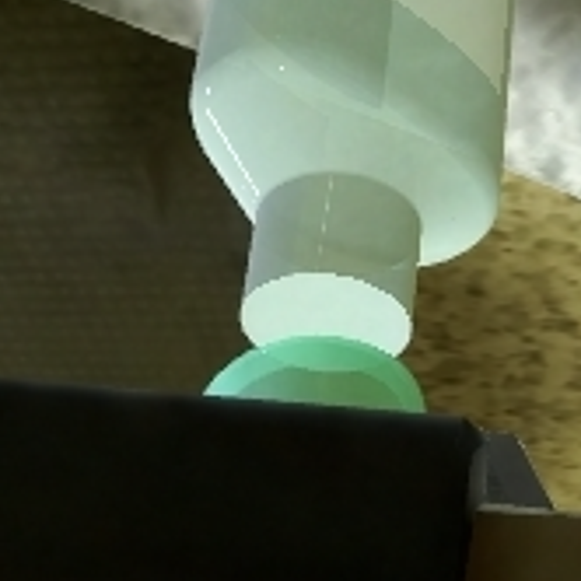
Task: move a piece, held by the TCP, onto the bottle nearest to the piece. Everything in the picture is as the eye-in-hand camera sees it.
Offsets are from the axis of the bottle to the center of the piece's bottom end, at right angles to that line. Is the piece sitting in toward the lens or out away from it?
in

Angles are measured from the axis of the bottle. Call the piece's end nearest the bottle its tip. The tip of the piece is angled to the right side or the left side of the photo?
It is angled to the left side.

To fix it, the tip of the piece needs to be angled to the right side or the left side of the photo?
It needs to be angled to the right side.

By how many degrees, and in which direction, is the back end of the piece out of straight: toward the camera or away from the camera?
15.9°, toward the camera
